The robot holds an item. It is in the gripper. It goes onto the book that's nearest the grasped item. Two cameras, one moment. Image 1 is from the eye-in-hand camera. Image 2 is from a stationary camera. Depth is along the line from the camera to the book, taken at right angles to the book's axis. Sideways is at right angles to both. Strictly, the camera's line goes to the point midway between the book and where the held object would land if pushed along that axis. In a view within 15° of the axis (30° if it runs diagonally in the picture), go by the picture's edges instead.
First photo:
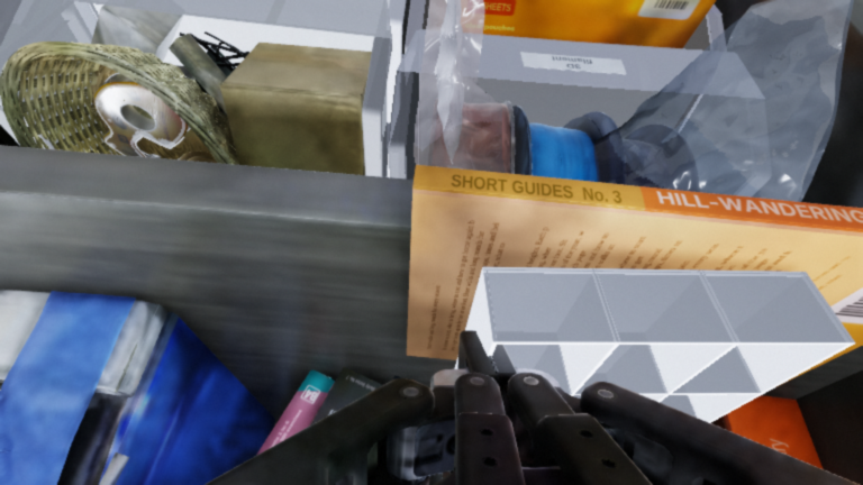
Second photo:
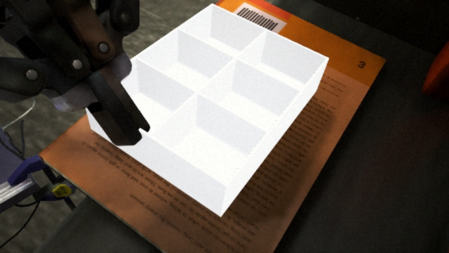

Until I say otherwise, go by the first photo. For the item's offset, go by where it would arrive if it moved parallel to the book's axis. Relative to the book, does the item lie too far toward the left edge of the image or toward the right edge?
It lies too far toward the left edge.

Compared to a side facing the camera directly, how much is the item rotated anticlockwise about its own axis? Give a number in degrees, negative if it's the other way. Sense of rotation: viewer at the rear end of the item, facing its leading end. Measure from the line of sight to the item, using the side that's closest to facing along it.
-27

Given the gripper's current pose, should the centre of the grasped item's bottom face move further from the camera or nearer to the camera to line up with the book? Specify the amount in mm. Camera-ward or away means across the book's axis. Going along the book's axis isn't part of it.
further, 14.1 mm

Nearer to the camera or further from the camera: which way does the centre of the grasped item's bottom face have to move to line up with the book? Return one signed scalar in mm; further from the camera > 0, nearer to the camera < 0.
14.1

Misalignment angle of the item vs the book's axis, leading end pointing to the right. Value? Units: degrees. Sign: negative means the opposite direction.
-6
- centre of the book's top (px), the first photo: x=643, y=317
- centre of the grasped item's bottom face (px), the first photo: x=600, y=329
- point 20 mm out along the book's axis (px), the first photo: x=653, y=360
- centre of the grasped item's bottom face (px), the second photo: x=213, y=108
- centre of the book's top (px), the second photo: x=237, y=99
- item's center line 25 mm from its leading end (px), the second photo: x=217, y=78
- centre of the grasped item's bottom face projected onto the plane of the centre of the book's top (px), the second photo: x=212, y=117
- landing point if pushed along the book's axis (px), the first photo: x=597, y=308

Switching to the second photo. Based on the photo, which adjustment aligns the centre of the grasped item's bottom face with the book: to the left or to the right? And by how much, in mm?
right, 14.3 mm
